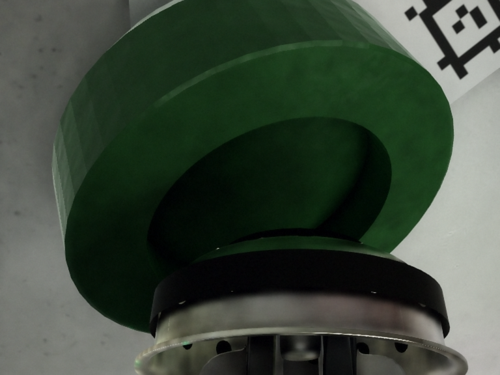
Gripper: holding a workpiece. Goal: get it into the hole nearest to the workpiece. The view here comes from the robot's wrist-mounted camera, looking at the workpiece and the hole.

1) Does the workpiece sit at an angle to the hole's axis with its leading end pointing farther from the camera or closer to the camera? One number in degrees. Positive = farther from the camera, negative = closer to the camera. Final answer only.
-7

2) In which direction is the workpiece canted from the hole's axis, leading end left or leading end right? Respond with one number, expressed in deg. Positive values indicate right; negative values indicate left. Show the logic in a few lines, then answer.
Leading end at [295, 260]
30 mm back along its center line: [297, 370]
If it were straight, that would be at [342, 354]
The difference has a component of 48.8 px left
At about 4.0 px/mm, that's 48.8 / 4.0 = 12.2 mm
Its rear end leans asin(12.2 / 30) = 24° that way, so its leading end points right
=> +24

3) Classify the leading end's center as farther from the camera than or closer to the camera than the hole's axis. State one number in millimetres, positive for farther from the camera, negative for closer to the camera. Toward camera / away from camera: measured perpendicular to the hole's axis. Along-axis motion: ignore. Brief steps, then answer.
Leading end at [295, 260], hole at [275, 221]
Gap along the axis ≈ 15.1 mm
Pushed straight in, it lands at [275, 221]
Its miss has a component of 0.0 px farther from the camera
Scale that way ≈ 1.99 px/mm
Offset = 0.0 / 1.99 = 0.0 mm
=> 0.0
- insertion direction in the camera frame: [-0.34, -0.68, 0.65]
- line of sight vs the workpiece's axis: 68°
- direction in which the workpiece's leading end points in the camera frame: [0.02, -0.87, 0.50]
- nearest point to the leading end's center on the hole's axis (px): [294, 260]
